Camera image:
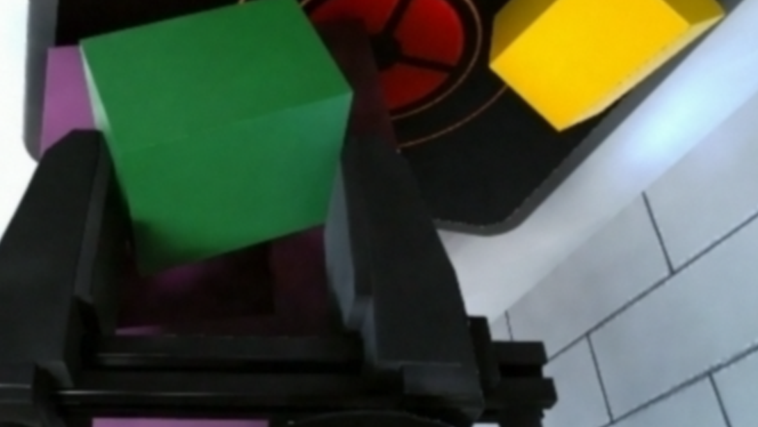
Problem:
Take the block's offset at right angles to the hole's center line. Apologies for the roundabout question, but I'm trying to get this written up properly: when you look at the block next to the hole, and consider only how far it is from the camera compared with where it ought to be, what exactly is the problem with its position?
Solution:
It's too close to the camera

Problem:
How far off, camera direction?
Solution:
2 mm too close to the camera.

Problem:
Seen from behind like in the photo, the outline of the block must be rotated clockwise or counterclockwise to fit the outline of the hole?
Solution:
clockwise

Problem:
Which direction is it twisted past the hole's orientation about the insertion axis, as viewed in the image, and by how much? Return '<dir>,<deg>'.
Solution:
counterclockwise,15

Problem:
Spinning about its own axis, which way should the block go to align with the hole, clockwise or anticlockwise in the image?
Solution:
It should go clockwise.

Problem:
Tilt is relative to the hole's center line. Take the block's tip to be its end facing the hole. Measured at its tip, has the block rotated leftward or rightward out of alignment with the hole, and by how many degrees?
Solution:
Leftward, 4°

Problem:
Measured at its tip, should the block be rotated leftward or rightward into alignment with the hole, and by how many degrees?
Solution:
Rightward, 4°

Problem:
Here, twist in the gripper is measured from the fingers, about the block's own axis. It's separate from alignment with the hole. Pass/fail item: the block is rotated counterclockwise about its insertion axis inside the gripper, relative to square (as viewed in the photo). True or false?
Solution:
True

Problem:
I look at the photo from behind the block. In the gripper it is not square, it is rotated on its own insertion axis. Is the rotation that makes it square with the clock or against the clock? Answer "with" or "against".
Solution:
with

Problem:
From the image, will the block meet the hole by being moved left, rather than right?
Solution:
Yes
